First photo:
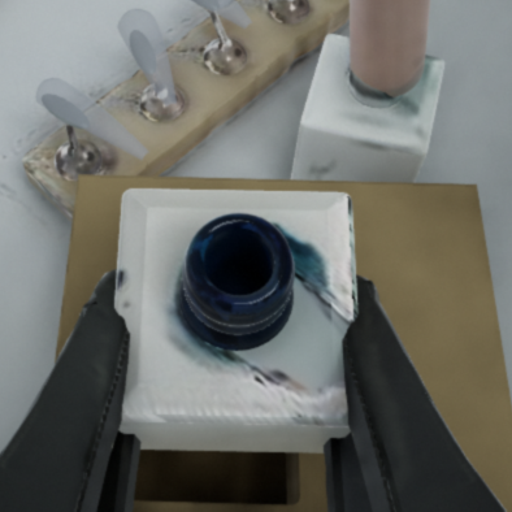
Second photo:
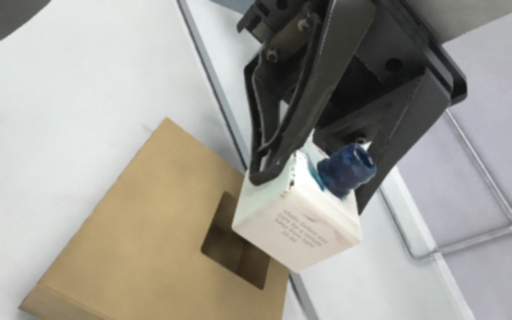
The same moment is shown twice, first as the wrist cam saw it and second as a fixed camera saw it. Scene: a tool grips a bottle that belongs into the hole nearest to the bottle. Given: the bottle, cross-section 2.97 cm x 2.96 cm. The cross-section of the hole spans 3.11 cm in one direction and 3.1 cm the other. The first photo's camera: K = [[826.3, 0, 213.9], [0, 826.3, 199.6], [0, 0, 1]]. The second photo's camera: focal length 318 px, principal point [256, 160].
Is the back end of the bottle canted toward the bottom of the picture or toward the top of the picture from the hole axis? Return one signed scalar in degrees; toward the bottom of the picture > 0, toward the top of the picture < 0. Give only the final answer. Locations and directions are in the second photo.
-4

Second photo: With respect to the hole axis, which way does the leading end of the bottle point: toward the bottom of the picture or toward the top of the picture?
down
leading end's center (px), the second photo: [269, 219]

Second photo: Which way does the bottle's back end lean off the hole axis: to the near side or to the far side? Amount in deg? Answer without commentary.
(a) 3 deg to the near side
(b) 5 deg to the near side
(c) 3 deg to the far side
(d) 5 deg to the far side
d

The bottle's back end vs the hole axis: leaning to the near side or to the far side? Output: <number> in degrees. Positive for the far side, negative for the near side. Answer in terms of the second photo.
5
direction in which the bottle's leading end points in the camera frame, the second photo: [-0.65, 0.54, 0.53]
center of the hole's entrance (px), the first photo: [207, 408]
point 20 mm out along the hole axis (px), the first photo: [207, 371]
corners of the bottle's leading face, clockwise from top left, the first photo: [139, 257], [326, 260], [333, 454], [128, 450]
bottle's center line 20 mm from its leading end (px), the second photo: [310, 192]
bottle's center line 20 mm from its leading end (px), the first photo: [234, 314]

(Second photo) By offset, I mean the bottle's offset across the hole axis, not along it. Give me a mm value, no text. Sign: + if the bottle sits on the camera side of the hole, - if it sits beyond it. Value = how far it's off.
4

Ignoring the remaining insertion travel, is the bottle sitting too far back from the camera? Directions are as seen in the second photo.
No.
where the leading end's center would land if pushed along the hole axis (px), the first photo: [228, 393]

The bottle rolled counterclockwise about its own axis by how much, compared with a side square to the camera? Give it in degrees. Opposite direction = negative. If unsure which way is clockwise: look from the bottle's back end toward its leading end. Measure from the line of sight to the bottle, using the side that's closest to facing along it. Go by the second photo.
34
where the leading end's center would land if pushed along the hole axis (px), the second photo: [234, 239]
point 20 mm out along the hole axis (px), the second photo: [275, 220]
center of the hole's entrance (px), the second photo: [242, 238]
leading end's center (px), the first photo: [231, 351]

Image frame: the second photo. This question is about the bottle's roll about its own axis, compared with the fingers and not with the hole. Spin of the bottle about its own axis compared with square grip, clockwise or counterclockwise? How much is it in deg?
0 deg
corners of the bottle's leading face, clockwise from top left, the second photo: [245, 170], [299, 212], [296, 275], [229, 230]

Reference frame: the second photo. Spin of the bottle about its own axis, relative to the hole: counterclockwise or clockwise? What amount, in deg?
0 deg
